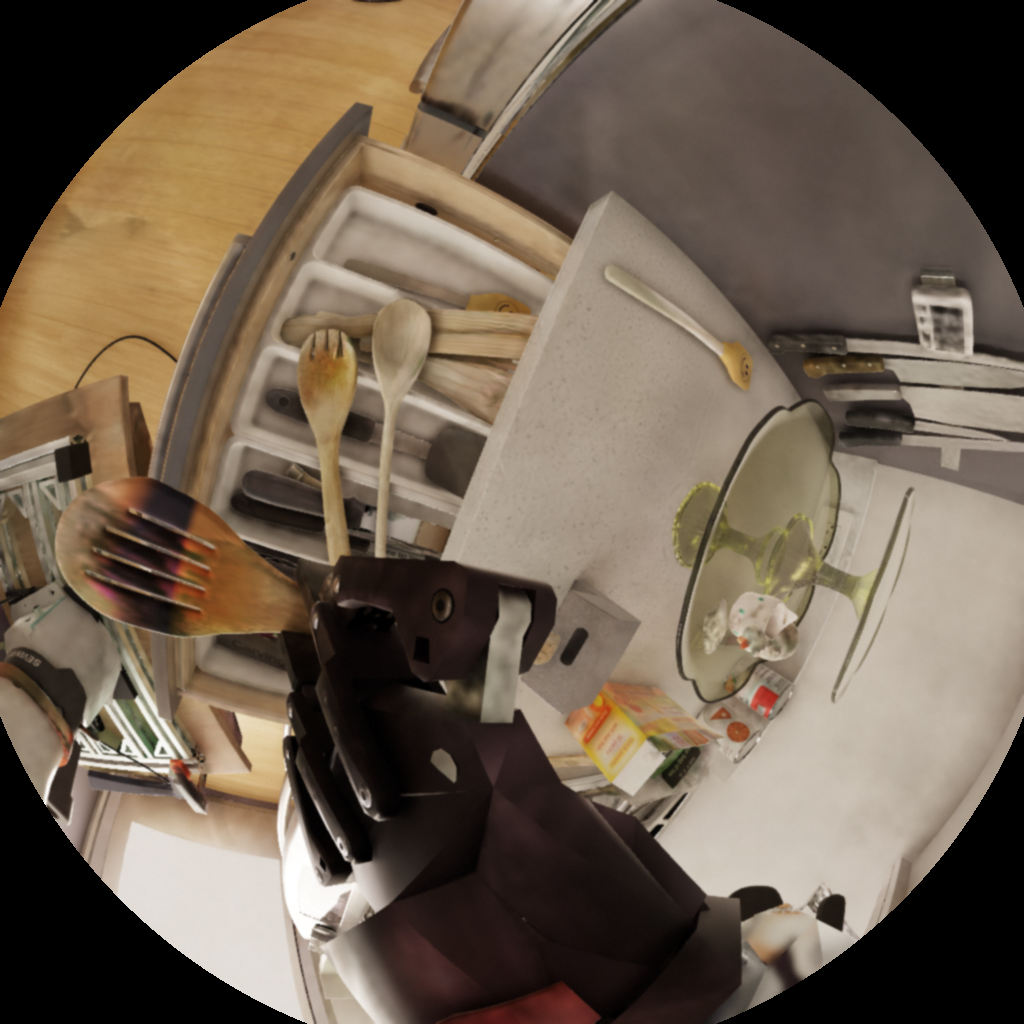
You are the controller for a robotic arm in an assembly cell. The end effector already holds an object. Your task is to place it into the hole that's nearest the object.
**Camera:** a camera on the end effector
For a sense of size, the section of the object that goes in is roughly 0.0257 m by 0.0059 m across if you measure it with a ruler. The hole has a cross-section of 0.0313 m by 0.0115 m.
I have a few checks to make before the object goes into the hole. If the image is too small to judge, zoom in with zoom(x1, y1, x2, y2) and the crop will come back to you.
zoom(510, 590, 610, 690)
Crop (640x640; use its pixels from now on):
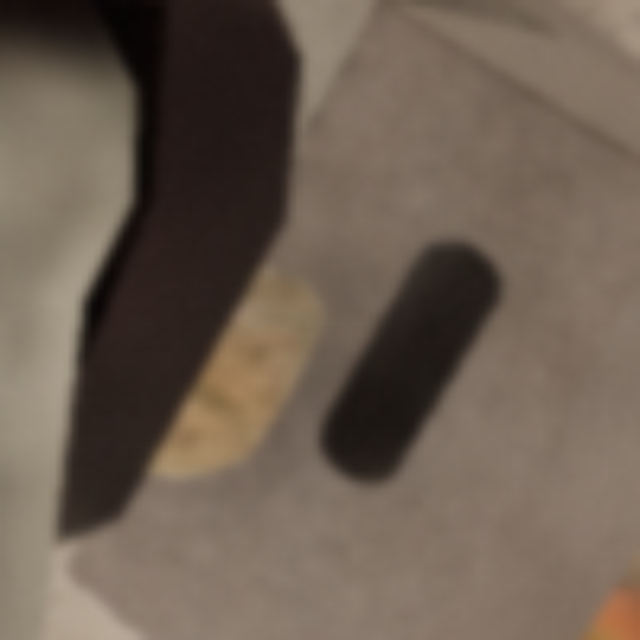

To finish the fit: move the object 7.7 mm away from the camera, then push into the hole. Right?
Not yet. That move goes the wrong way. Swing the object's rear end 4° down in the image and 6° towards the camera, pivoting on its leading end. Move the object 7.7 mm towards the camera. Then slide it straight in.
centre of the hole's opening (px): (408, 363)
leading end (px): (284, 378)
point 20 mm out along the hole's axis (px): (321, 367)
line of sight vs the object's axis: 37°
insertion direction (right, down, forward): [0.60, 0.28, 0.75]
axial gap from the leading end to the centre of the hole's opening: 14.7 mm
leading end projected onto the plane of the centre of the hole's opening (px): (349, 376)
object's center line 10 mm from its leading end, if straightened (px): (236, 380)
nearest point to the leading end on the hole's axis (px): (345, 366)
